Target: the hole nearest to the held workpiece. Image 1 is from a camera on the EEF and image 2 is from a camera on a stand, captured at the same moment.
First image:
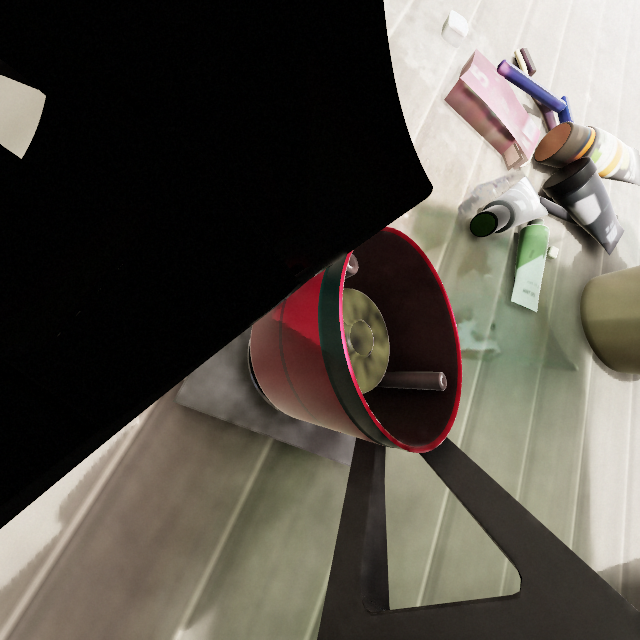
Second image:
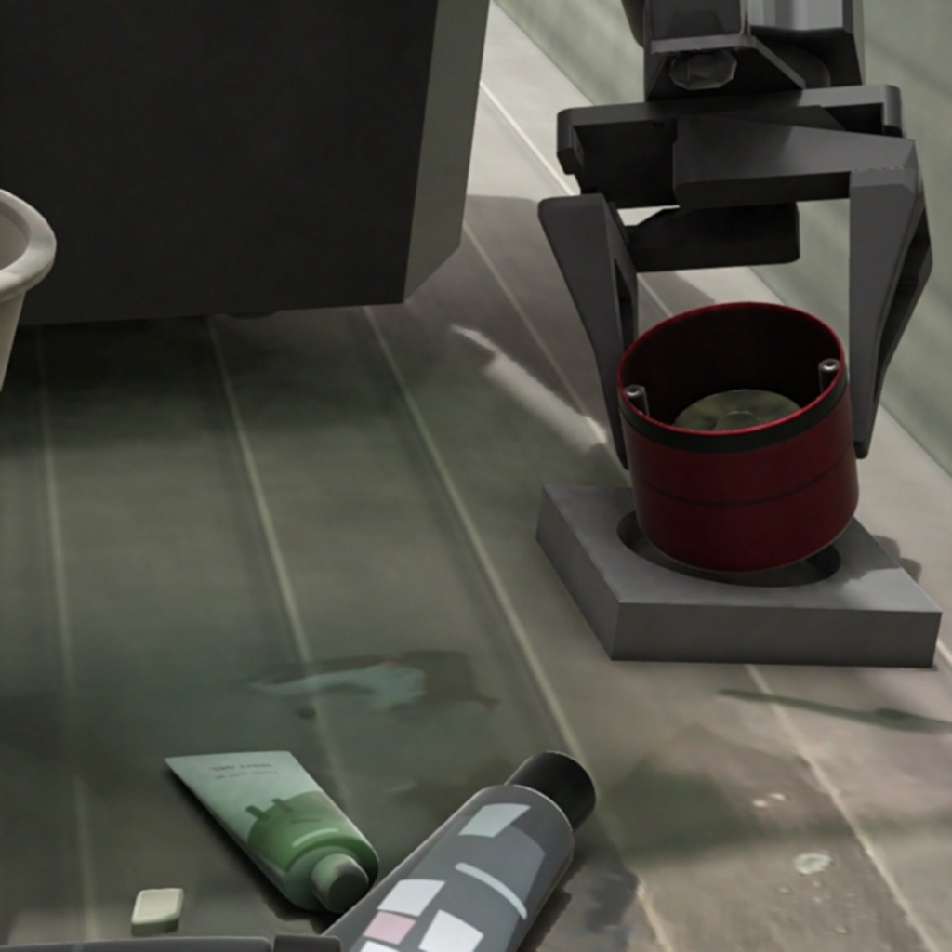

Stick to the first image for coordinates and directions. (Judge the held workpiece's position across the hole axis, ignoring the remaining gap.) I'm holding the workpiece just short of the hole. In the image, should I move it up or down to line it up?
down
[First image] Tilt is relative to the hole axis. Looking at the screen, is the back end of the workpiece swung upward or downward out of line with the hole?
upward
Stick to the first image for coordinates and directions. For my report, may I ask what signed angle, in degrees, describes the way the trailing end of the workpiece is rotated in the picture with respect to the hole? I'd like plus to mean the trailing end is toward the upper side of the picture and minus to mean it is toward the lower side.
+4°
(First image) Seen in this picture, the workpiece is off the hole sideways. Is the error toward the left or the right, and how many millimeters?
Toward the left, 1.6 mm
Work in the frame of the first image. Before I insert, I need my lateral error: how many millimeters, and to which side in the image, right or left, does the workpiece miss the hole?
1.6 mm, left
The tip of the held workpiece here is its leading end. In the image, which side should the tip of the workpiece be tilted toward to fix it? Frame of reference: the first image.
Right
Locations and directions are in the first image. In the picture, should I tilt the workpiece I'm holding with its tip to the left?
No
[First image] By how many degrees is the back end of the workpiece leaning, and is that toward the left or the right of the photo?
23°, toward the right.
